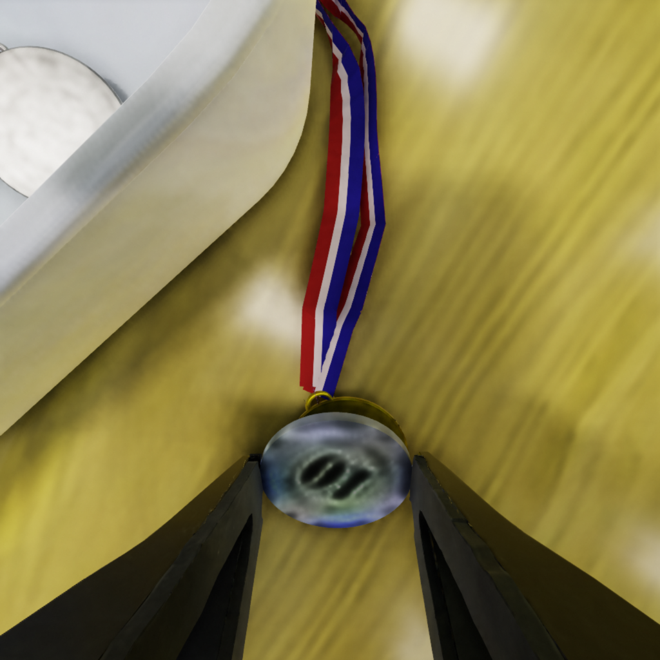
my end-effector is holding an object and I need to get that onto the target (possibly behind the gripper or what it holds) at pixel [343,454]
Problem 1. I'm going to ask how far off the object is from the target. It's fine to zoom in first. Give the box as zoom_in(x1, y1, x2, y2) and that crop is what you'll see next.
zoom_in(200, 340, 480, 620)
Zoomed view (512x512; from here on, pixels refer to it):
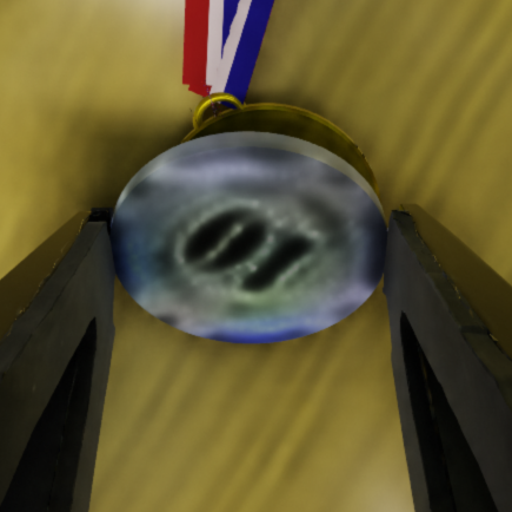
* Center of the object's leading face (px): (248, 237)
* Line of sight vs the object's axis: 49°
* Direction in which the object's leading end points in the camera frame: [0.02, -0.45, 0.89]
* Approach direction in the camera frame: [0.04, -0.10, 0.99]
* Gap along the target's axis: 8.7 mm
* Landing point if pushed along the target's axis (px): (249, 209)
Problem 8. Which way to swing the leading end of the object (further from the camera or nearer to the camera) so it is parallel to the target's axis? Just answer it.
Further
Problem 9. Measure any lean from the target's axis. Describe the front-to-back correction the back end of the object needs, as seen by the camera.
Leaning toward the camera
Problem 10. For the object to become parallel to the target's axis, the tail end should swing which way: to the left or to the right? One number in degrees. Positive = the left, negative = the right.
1
